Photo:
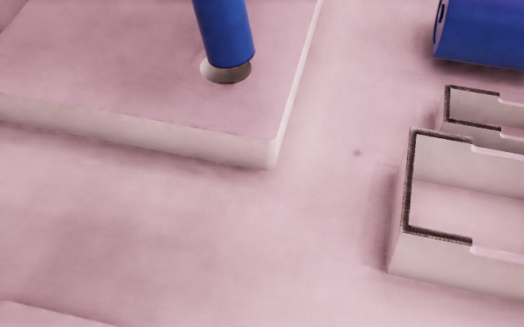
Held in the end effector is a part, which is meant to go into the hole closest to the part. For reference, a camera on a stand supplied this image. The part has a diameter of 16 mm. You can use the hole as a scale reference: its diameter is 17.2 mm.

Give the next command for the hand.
Tilt the part's back end 11° to the right and 4° toward the viewer, pivoting on its lower end. Move the part 2.0 mm to the left and 3.2 mm away from the viewer. Then guide it straight in.
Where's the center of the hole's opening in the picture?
[225, 67]
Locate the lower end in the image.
[231, 55]
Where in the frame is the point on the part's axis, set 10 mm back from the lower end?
[225, 29]
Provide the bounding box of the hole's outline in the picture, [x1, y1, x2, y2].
[200, 51, 251, 84]
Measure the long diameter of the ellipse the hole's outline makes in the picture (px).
51 px
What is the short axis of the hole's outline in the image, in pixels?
32 px
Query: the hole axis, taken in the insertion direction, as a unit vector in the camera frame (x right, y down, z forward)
[-0.03, 0.67, 0.74]
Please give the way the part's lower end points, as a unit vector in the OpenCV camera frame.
[0.16, 0.70, 0.70]
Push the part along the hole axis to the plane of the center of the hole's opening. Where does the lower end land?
[231, 73]
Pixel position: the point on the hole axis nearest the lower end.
[225, 49]
